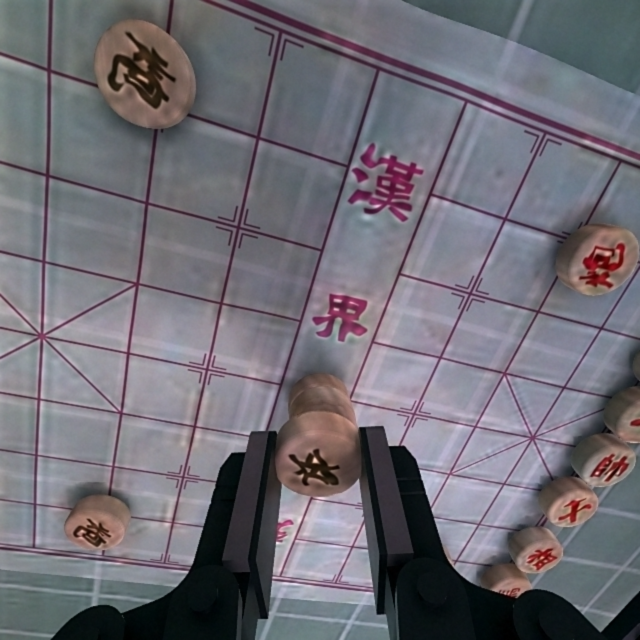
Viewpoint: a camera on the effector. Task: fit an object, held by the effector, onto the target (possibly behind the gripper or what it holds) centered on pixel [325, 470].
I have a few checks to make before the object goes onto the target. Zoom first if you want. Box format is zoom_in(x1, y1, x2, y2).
zoom_in(180, 310, 440, 570)
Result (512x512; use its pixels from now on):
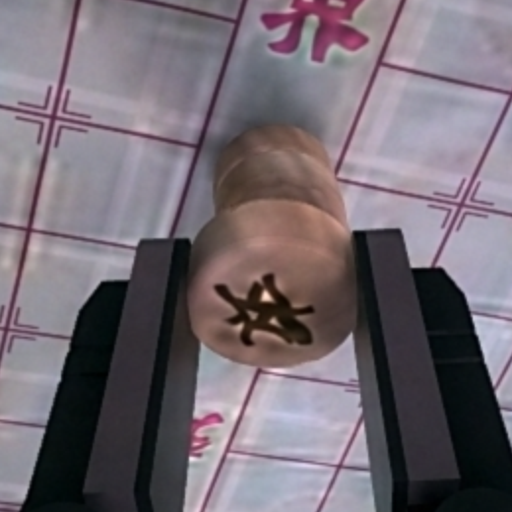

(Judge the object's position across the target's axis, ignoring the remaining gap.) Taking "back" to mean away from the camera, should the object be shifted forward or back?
back

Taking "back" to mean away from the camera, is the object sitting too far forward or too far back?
too far forward

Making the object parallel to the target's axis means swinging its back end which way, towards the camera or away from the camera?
towards

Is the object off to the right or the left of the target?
It's off to the left.

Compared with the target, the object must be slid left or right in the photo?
Right

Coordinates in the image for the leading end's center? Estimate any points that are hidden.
(272, 258)

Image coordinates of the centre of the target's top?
(285, 316)

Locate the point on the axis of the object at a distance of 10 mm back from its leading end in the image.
(273, 312)

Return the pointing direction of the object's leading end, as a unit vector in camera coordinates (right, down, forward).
[-0.01, -0.47, 0.88]

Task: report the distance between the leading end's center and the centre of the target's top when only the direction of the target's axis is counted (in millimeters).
4 mm

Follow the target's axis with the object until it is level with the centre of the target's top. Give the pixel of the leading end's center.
(270, 240)

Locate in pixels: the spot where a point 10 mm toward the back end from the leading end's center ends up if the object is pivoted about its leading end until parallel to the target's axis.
(277, 308)

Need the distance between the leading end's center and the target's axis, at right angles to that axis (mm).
16 mm
